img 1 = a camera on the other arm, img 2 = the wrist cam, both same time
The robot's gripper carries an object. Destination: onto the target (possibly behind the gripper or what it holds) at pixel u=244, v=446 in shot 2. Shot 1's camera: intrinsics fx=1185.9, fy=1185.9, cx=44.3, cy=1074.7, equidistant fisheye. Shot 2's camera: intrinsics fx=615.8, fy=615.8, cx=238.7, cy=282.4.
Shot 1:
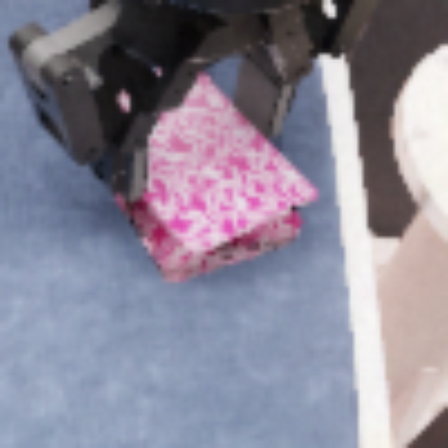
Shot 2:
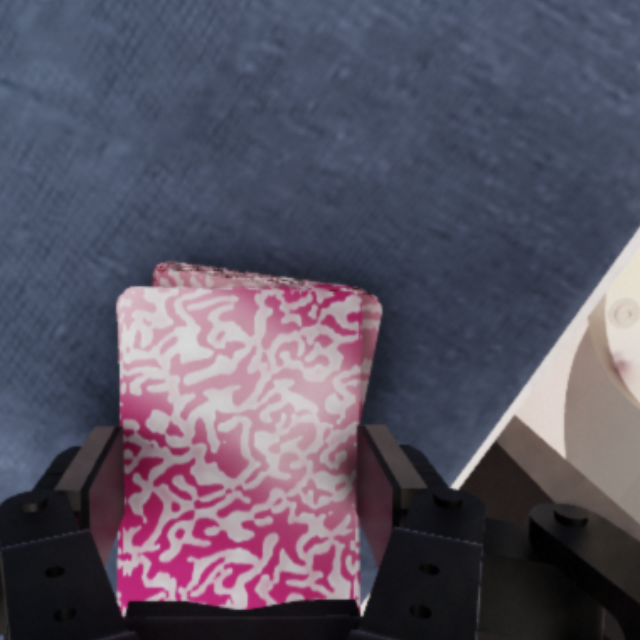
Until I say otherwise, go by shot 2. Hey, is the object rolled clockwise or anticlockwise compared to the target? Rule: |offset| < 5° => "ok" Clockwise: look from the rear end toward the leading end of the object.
Anticlockwise
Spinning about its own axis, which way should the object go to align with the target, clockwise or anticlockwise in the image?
It should go clockwise.
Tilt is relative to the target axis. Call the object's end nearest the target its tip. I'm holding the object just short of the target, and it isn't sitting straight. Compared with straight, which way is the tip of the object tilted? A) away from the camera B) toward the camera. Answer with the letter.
A
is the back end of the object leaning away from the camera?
no
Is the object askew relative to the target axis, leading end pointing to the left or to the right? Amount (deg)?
0°
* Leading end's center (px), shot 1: (190, 154)
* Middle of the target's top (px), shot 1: (188, 161)
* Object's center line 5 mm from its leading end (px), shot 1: (191, 147)
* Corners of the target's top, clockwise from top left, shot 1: (72, 103), (203, 66), (306, 226), (171, 267)
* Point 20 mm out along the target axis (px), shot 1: (195, 134)
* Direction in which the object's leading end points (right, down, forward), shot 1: [0.06, -0.08, 0.99]
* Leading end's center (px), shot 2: (243, 459)
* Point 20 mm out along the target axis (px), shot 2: (246, 485)
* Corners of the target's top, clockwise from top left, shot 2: (154, 266), (386, 299), (325, 606), (114, 580)
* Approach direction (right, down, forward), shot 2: [-0.02, -0.19, 0.98]
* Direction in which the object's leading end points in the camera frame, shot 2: [-0.01, -0.06, 1.00]
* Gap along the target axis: 6.2 mm
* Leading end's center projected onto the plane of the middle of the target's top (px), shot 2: (243, 448)
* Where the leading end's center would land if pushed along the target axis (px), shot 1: (188, 162)
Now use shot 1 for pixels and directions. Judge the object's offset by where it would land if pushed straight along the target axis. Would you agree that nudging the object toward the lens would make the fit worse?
Yes
